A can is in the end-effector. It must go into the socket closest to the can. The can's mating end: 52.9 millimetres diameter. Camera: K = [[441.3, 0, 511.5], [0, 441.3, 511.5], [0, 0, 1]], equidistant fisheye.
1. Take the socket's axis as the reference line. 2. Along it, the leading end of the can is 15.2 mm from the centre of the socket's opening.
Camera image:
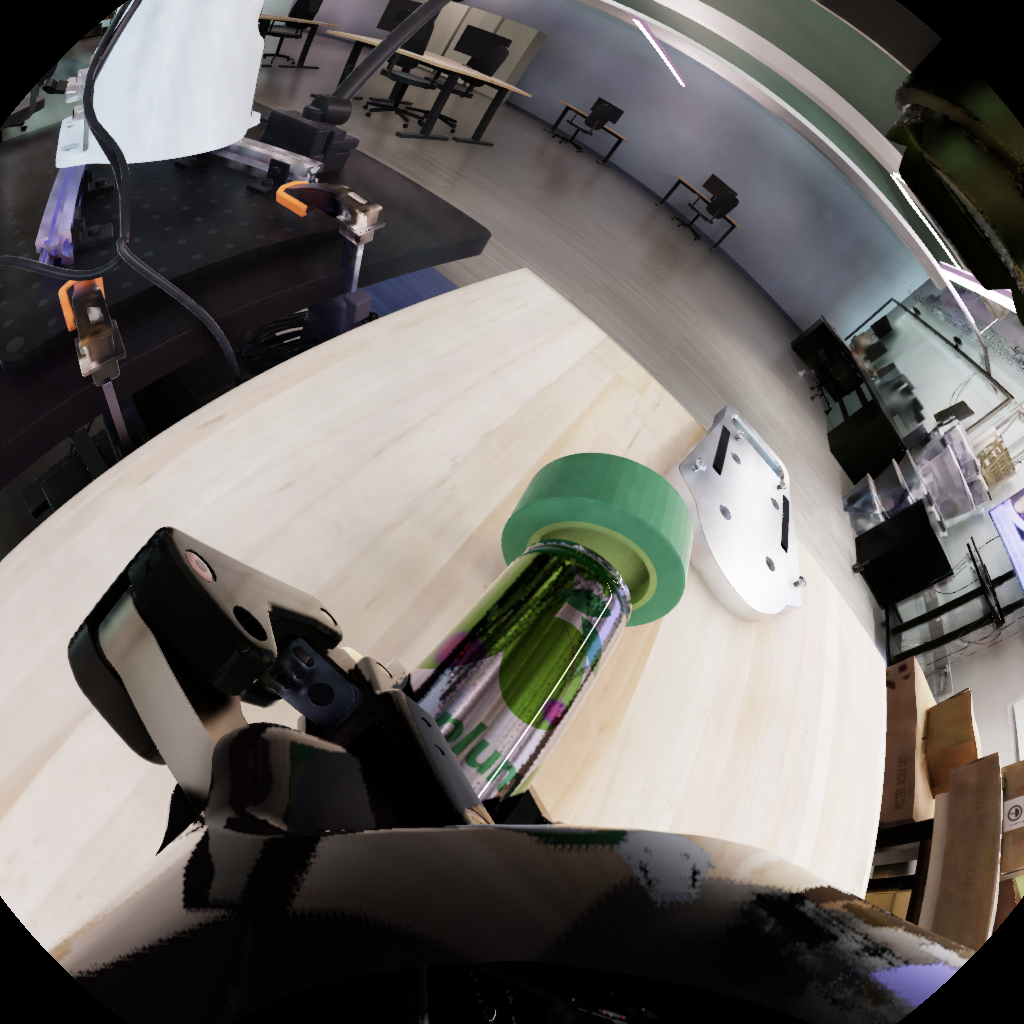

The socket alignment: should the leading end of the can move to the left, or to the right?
Right
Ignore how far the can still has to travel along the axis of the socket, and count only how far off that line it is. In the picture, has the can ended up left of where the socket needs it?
Yes
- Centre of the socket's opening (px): (589, 572)
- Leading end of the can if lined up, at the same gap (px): (579, 599)
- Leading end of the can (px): (573, 589)
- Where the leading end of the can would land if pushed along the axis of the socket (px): (584, 562)
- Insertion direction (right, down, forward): [0.38, -0.66, 0.65]
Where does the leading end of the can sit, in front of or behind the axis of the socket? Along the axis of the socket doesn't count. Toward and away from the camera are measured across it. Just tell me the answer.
In front
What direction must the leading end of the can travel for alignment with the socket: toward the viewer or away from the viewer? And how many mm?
4.9 mm away
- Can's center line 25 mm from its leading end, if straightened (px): (553, 639)
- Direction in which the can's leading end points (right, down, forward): [0.54, -0.52, 0.67]
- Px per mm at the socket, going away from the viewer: 1.4
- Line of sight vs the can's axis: 51°
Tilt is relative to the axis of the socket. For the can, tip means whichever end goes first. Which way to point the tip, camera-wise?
Toward the camera.
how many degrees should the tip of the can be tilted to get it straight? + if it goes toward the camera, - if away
+5°
